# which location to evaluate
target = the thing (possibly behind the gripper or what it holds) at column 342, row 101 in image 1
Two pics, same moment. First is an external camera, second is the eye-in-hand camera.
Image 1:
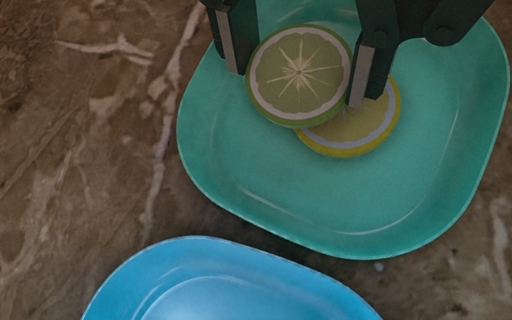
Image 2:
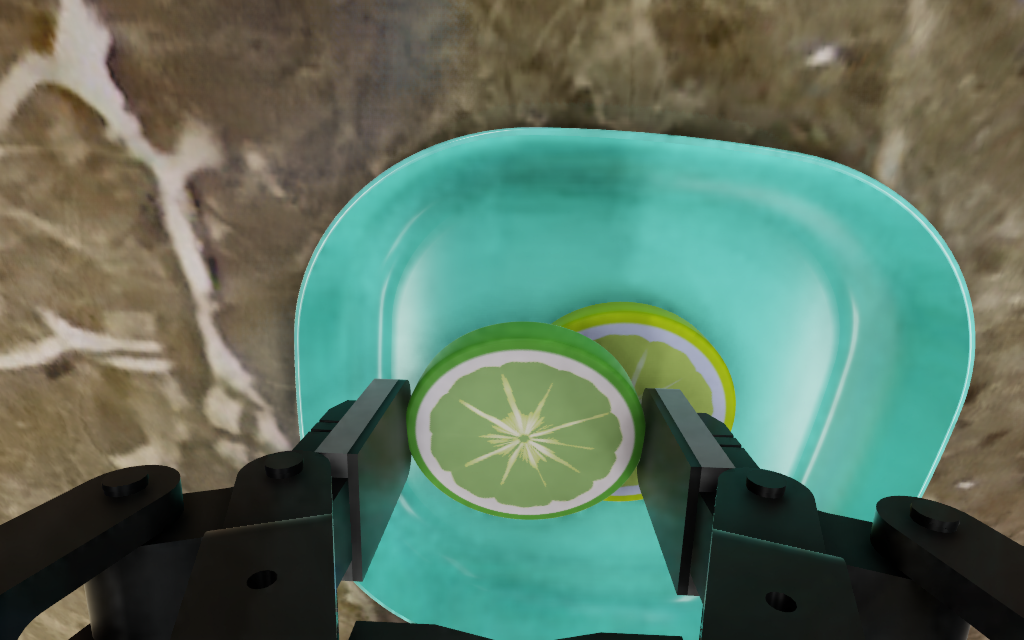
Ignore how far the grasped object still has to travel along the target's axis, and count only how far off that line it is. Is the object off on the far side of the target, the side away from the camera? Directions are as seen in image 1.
Yes
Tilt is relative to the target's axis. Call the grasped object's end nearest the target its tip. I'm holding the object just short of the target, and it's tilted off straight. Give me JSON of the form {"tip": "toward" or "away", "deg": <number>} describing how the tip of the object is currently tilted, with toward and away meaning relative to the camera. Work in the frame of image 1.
{"tip": "away", "deg": 6}
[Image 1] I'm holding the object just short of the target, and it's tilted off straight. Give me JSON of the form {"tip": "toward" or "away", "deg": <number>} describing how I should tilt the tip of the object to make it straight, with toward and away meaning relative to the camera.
{"tip": "toward", "deg": 6}
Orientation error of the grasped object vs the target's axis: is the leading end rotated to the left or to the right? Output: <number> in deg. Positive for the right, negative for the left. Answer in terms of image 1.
+1
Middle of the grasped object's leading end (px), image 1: [300, 80]
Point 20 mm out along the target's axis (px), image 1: [342, 78]
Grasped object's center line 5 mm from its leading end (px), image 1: [299, 75]
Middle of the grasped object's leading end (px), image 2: [525, 413]
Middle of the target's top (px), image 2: [619, 415]
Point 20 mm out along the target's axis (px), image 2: [628, 474]
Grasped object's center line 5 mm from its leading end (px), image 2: [524, 428]
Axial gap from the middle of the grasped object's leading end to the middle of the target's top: 0.0051 m
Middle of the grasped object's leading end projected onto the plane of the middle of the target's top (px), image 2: [526, 400]
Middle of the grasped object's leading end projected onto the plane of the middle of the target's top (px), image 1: [301, 85]
